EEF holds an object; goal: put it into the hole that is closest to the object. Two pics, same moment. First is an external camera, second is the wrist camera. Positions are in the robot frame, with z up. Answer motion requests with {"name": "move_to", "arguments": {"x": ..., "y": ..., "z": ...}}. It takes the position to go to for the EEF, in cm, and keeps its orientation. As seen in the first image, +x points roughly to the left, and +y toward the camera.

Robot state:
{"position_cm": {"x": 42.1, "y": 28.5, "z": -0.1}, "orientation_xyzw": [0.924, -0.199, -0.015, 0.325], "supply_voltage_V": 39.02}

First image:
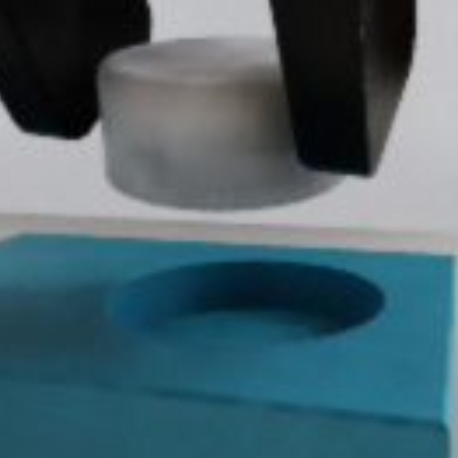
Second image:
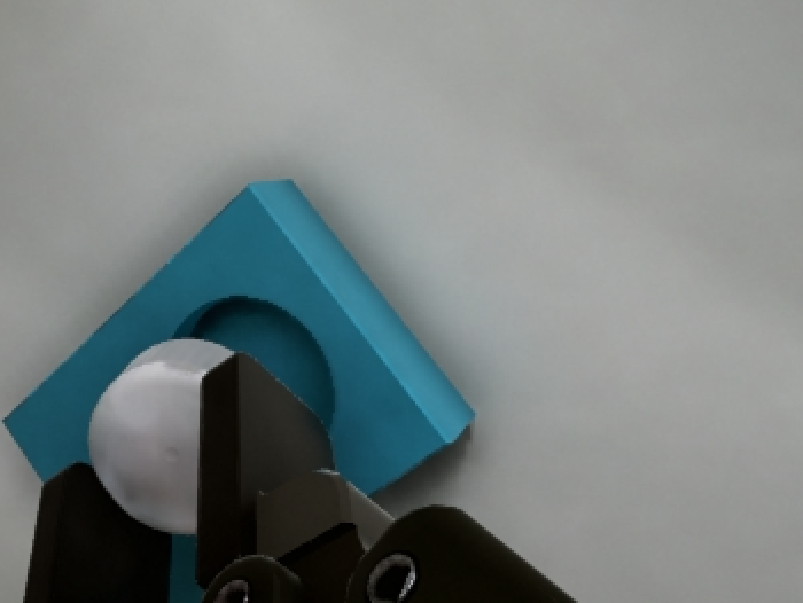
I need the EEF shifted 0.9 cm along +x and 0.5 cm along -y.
{"name": "move_to", "arguments": {"x": 43.0, "y": 28.0, "z": -0.1}}
